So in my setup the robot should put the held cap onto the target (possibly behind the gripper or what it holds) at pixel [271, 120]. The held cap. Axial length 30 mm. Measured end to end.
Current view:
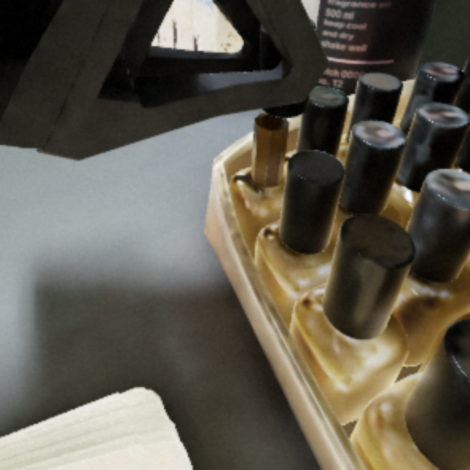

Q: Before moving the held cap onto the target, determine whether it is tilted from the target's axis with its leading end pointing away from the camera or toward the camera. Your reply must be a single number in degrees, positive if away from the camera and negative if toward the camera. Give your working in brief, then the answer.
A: If it were straight, the held cap would be seen about 60° from end-on
It's seen about 56° from end-on
Its top leans 60 - 56 = 4° toward the camera, so its leading end points away from the camera
So: 4

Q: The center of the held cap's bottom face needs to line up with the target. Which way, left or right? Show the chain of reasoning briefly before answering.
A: Leading end at [284, 105], target at [271, 120]
Gap along the axis ≈ 6.6 mm
Pushed straight on, it lands at [282, 122]
Its miss has a component of 10.8 px right
Scale that way ≈ 2.97 px/mm
Offset = 10.8 / 2.97 = 3.6 mm
So: Left
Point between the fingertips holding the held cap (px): [295, 74]
